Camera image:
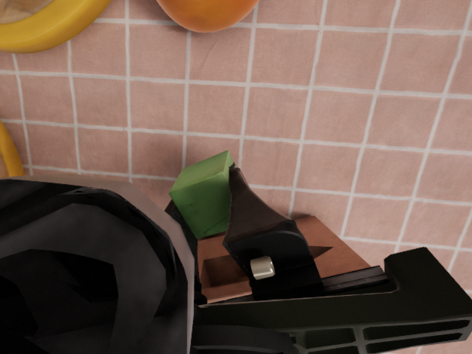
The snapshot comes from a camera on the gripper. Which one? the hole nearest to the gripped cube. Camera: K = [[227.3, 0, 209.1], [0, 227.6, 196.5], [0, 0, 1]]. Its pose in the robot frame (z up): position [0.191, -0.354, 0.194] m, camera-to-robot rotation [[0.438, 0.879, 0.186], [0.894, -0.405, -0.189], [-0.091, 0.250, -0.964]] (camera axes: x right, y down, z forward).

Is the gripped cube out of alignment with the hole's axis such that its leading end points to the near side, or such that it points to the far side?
far side

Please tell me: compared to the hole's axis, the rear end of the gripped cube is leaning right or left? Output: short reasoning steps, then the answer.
Leading end at [223, 215]
30 mm back along its center line: [202, 177]
If it were straight, that would be at [211, 170]
The difference has a component of 10.3 px left
At about 1.65 px/mm, that's 10.3 / 1.65 = 6.2 mm
Its rear end leans asin(6.2 / 30) = 12° that way, so its leading end points right
Answer: left

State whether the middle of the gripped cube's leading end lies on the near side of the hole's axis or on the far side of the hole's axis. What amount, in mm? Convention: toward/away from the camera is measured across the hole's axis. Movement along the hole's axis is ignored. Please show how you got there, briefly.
Leading end at [223, 215], hole at [226, 268]
Gap along the axis ≈ 35.6 mm
Pushed straight in, it lands at [236, 263]
Its miss has a component of 1.7 px to the far side
Scale that way ≈ 0.78 px/mm
Offset = 1.7 / 0.78 = 2.2 mm
Answer: far side, 2.2 mm

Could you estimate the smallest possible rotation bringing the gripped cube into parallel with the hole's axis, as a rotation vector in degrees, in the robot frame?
[-3, -14, -10]

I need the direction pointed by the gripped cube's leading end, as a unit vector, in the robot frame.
[0.97, -0.01, -0.24]

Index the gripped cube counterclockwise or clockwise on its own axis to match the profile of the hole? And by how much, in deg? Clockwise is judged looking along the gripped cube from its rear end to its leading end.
counterclockwise, 11°

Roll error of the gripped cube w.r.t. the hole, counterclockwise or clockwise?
clockwise

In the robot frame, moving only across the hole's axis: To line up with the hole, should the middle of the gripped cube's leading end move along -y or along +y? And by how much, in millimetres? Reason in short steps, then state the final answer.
Move right ≈ -7.8 mm, along [0.18, 0.97, -0.14]
Move to the far side ≈ -2.2 mm, along [-0.03, -0.14, -0.99]
y: -7.8 × 0.97 + -2.2 × -0.14 = -7.3 mm
Answer: -y, 7.3 mm

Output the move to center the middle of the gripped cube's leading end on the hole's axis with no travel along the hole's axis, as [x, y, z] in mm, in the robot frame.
[-1.4, -7.3, 3.3]

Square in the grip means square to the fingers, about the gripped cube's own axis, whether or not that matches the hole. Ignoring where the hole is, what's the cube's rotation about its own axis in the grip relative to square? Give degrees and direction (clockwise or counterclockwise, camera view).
4° clockwise

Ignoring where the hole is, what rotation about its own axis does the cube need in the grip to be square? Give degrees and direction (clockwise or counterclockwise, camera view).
4° counterclockwise

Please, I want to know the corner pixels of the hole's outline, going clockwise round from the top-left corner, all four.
[203, 259], [249, 250], [255, 279], [197, 290]

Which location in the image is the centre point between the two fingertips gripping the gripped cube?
[211, 189]

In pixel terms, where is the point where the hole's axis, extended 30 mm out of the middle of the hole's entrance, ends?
[214, 227]
